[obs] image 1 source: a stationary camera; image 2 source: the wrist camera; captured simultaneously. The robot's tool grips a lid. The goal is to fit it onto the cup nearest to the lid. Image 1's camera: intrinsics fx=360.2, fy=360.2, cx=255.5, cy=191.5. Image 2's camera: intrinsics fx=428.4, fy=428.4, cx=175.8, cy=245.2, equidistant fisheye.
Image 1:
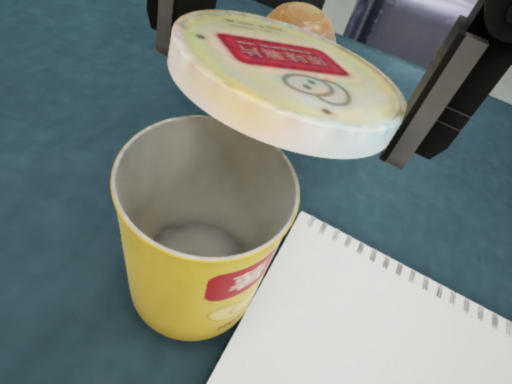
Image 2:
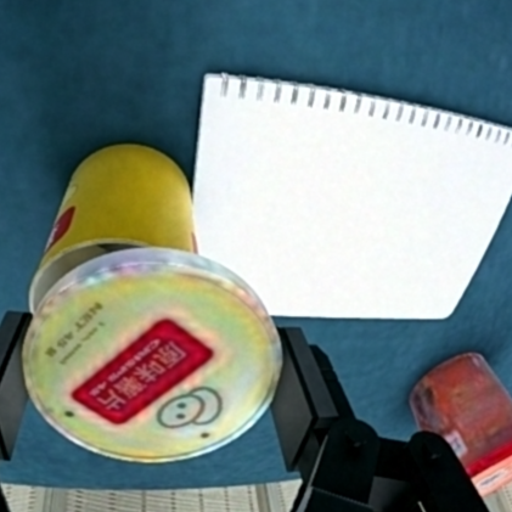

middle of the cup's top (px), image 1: (210, 177)
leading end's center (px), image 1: (284, 86)
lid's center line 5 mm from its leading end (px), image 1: (290, 71)
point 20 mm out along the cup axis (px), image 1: (217, 136)
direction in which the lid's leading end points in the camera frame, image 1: [-0.29, 0.72, 0.63]
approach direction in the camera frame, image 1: [-0.20, 0.61, 0.77]
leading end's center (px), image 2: (152, 361)
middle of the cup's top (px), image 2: (117, 314)
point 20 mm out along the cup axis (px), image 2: (114, 355)
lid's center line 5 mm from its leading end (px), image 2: (152, 373)
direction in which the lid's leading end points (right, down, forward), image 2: [-0.06, -0.40, 0.92]
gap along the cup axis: 36 mm
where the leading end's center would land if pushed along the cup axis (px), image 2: (152, 281)
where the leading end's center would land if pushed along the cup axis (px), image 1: (260, 164)

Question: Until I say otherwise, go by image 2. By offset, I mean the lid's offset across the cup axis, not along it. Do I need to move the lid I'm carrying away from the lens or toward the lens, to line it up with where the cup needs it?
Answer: I need to move it away from the lens.

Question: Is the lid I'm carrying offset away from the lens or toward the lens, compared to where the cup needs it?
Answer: It's offset toward the lens.

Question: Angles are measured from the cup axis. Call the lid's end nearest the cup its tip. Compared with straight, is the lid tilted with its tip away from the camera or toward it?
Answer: It's tilted with its tip away from the camera.

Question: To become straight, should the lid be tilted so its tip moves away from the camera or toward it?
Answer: It should be tilted so its tip moves toward the camera.

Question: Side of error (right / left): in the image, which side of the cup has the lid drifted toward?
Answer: Right

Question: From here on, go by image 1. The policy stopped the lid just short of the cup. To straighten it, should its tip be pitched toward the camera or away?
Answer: Its tip should be pitched away from the camera.

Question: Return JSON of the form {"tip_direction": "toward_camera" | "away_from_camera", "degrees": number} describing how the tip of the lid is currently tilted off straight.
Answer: {"tip_direction": "toward_camera", "degrees": 11}
